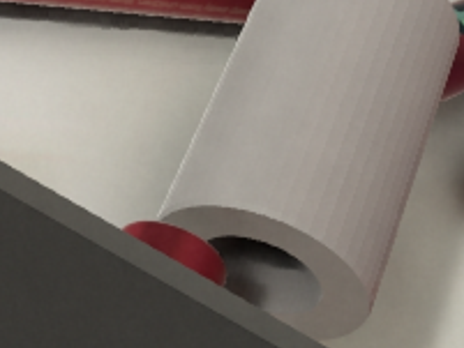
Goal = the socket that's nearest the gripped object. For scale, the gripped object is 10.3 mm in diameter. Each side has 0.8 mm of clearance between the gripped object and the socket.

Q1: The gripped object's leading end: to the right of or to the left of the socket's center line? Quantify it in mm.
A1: left, 8 mm

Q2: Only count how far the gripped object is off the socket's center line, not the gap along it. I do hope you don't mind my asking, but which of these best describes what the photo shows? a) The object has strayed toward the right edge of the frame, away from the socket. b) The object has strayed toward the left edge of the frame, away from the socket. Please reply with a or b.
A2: b

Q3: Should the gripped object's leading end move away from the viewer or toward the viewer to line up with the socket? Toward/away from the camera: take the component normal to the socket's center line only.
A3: away

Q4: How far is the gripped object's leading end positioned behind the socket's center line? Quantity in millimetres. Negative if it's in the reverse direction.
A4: -4

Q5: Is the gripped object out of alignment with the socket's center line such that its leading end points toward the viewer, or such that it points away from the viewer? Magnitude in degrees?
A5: toward, 1 degree

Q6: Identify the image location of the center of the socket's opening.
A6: (258, 275)

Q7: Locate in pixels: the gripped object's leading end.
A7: (178, 241)

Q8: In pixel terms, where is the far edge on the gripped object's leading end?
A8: (168, 266)

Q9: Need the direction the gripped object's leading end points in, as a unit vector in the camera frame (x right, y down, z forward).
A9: [0.32, -0.71, 0.62]

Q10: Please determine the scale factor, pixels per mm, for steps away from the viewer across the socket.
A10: 5.5

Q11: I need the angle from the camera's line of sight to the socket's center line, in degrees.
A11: 62 degrees

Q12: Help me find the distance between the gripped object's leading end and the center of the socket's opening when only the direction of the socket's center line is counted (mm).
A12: 2 mm

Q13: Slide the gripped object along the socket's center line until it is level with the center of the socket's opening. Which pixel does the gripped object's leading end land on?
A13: (186, 220)
